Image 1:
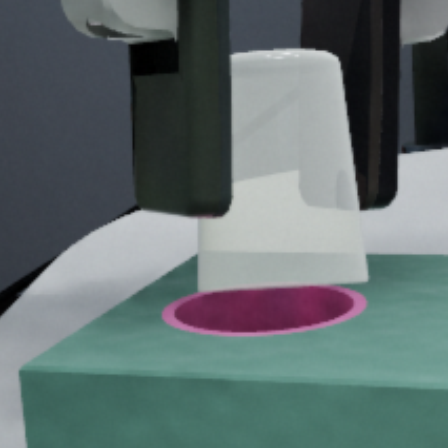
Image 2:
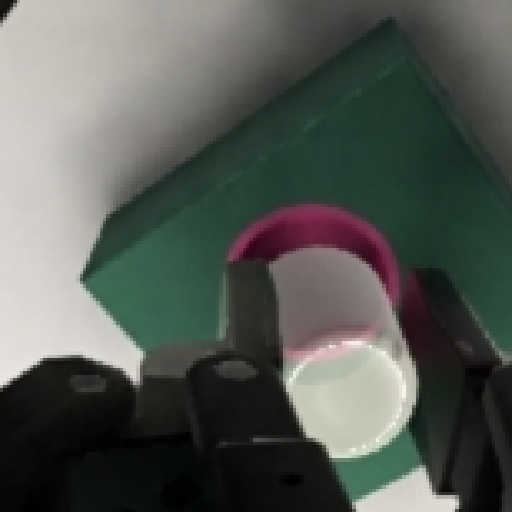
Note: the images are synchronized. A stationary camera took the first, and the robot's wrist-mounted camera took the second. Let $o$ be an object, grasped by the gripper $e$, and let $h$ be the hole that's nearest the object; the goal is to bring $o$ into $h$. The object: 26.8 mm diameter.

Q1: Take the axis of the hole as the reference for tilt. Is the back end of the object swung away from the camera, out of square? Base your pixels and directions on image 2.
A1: No

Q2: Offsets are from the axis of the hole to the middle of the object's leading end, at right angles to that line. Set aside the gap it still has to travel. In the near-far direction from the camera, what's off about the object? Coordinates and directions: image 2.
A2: It's too far from the camera.

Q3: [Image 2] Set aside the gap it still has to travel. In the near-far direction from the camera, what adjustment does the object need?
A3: Move it nearer the camera.

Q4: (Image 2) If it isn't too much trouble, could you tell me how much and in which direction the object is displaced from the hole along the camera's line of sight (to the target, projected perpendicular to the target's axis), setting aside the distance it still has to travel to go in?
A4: 4.2 mm away from the camera

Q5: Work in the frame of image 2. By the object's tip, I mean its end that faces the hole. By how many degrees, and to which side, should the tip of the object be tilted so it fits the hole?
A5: 8° to the right

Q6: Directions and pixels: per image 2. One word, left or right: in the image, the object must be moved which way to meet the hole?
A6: left

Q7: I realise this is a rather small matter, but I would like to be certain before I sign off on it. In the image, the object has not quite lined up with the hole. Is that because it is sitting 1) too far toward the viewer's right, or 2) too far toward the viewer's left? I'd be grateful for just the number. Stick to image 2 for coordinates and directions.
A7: 1
